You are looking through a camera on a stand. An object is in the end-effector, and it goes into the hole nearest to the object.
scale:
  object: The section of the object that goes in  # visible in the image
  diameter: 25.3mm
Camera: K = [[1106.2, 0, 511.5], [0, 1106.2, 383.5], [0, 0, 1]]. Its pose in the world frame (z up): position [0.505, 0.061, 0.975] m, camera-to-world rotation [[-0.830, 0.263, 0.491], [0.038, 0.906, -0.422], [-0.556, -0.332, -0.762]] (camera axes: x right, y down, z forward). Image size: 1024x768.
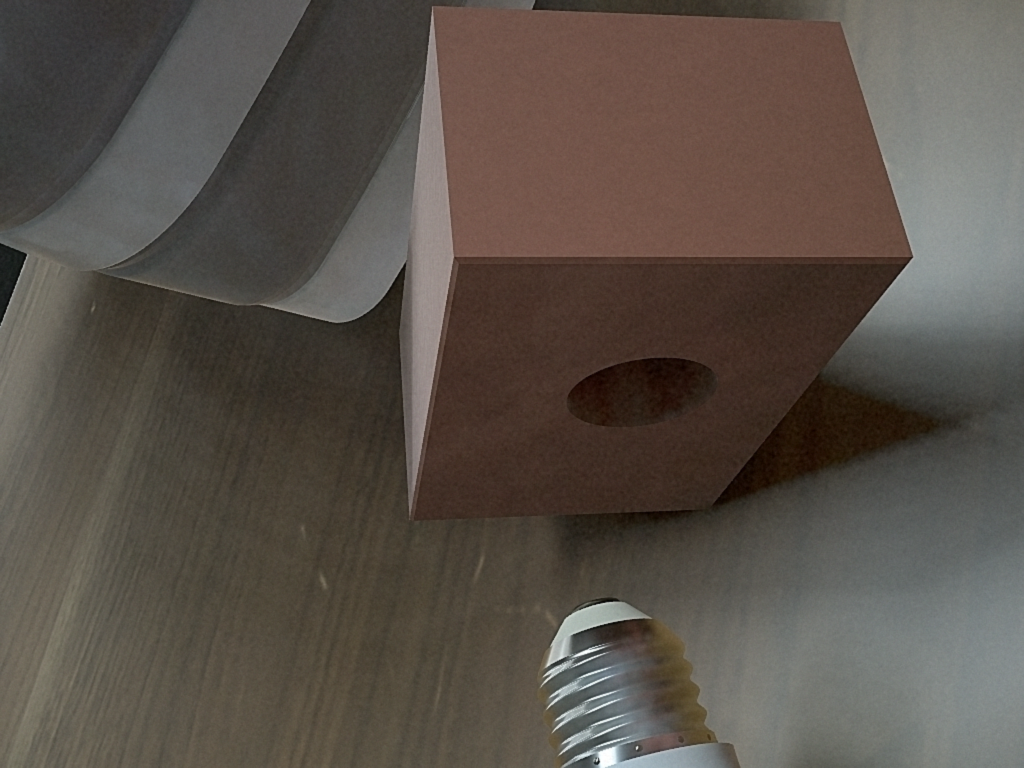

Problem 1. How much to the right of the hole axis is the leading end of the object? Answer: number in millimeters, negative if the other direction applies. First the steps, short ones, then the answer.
Leading end at (593, 603), hole at (642, 394)
Gap along the axis ≈ 33.6 mm
Pushed straight in, it lands at (569, 421)
Its miss has a component of 75.8 px to the left
Scale that way ≈ 5.67 px/mm
Offset = 75.8 / 5.67 = 13.4 mm
Final answer: -13.4

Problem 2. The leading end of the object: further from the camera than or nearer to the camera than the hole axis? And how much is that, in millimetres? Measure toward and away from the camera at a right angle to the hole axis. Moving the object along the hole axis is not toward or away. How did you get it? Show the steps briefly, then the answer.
Leading end at (593, 603), hole at (642, 394)
Gap along the axis ≈ 33.6 mm
Pushed straight in, it lands at (569, 421)
Its miss has a component of 16.3 px further from the camera
Scale that way ≈ 2.41 px/mm
Offset = 16.3 / 2.41 = 6.8 mm
Final answer: further, 6.8 mm

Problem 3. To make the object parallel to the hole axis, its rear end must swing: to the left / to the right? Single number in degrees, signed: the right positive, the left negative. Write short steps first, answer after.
Leading end at (593, 603)
20 mm back along its center line: (626, 722)
If it were straight, that would be at (609, 726)
The difference has a component of 17.4 px to the right
At about 6.33 px/mm, that's 17.4 / 6.33 = 2.7 mm
Its rear end leans asin(2.7 / 20) = 8° that way, so its leading end points to the left
Final answer: -8

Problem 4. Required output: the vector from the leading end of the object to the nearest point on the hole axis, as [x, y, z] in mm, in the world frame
[-15.0, -1.0, 0.2]

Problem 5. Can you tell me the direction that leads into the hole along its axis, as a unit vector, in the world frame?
[0.07, -1.00, 0.00]

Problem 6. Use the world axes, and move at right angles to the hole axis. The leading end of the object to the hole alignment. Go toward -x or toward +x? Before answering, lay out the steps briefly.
Move to the right ≈ 13.4 mm, along [-0.90, -0.06, -0.44]
Move further from the camera ≈ -6.8 mm, along [0.44, 0.03, -0.90]
x: 13.4 × -0.9 + -6.8 × 0.44 = -15.1 mm
Final answer: -x

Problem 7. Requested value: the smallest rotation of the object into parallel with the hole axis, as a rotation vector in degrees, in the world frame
[3, 0, -7]

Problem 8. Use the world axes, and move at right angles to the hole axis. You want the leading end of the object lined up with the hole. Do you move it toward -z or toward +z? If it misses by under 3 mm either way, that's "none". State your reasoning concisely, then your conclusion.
Move to the right ≈ 13.4 mm, along [-0.90, -0.06, -0.44]
Move further from the camera ≈ -6.8 mm, along [0.44, 0.03, -0.90]
z: 13.4 × -0.44 + -6.8 × -0.9 = 0.2 mm
Final answer: none

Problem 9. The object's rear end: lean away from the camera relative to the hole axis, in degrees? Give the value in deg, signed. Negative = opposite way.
-1
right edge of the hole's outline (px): (718, 383)
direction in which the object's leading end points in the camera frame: [-0.23, -0.85, 0.47]
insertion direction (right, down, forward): [-0.09, -0.89, 0.45]
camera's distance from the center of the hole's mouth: 19.4 cm
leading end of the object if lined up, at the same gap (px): (673, 580)
